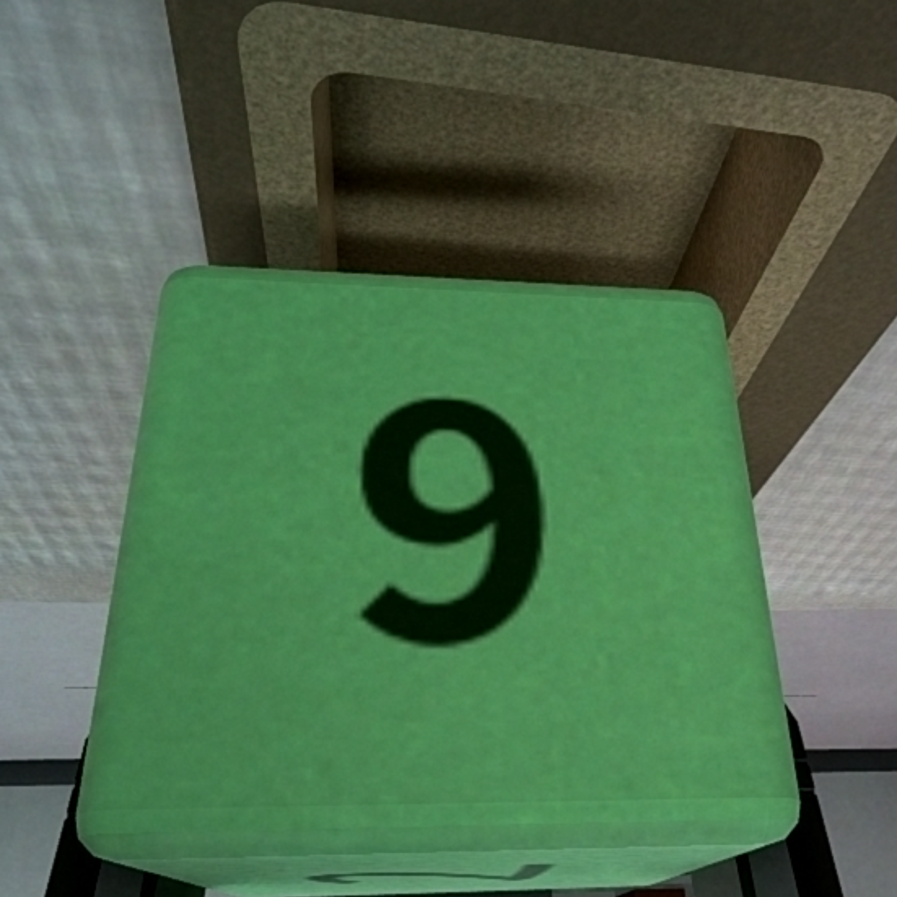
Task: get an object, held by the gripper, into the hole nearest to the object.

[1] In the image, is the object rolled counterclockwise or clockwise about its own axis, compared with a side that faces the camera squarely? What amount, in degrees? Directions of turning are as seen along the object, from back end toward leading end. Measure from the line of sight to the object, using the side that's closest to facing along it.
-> 1.9° clockwise
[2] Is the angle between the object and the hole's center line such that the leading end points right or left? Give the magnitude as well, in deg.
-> 0.8° right
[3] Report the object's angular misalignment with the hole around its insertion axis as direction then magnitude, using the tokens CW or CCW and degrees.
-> CCW 4.3
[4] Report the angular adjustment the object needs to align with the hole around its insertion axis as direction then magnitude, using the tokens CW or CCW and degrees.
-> CW 4.3
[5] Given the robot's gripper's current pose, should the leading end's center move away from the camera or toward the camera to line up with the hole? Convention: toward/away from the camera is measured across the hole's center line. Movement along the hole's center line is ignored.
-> Away
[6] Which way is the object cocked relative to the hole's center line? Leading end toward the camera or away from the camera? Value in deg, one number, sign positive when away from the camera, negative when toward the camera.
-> -3.1
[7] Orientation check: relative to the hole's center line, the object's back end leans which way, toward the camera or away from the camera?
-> Away
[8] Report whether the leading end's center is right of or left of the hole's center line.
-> Left
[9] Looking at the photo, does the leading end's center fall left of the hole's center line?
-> Yes
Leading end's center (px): (449, 411)
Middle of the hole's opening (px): (542, 286)
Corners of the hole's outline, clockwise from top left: (312, 68), (847, 133), (683, 420), (320, 398)
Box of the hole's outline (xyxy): [312, 68, 847, 420]
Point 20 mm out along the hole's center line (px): (549, 377)
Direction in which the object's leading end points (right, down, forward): [-0.04, -0.91, 0.42]
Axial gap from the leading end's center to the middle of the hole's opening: 26.4 mm
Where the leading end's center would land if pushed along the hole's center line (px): (447, 287)
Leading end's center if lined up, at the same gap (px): (551, 409)
